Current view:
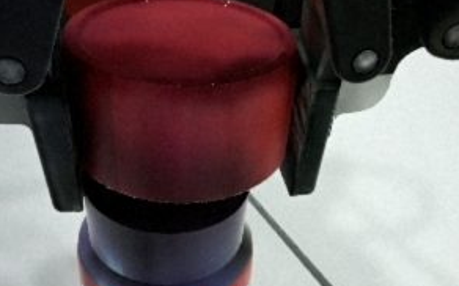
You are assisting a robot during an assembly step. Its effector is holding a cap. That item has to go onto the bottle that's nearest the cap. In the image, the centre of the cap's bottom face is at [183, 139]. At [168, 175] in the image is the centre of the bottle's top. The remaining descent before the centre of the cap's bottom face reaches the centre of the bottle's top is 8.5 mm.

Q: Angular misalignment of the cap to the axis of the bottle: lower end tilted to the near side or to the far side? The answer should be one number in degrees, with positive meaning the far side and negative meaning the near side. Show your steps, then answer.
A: Lower end at [183, 139]
20 mm back along its center line: [184, 63]
If it were straight, that would be at [186, 65]
The difference has a component of 2.6 px to the far side
At about 2.2 px/mm, that's 2.6 / 2.2 = 1.2 mm
Its top leans asin(1.2 / 20) = 3° that way, so its lower end points to the near side
So: -3

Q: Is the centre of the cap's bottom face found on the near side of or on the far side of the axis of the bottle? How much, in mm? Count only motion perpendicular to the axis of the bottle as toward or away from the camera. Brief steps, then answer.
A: Lower end at [183, 139], bottle at [168, 175]
Gap along the axis ≈ 8.5 mm
Pushed straight on, it lands at [183, 166]
Its miss has a component of 9.5 px to the far side
Scale that way ≈ 2.45 px/mm
Offset = 9.5 / 2.45 = 3.9 mm
So: far side, 3.9 mm

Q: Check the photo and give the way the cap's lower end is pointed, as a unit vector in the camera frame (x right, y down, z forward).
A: [-0.11, 0.74, 0.66]

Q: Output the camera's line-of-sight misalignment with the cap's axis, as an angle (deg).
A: 58 degrees
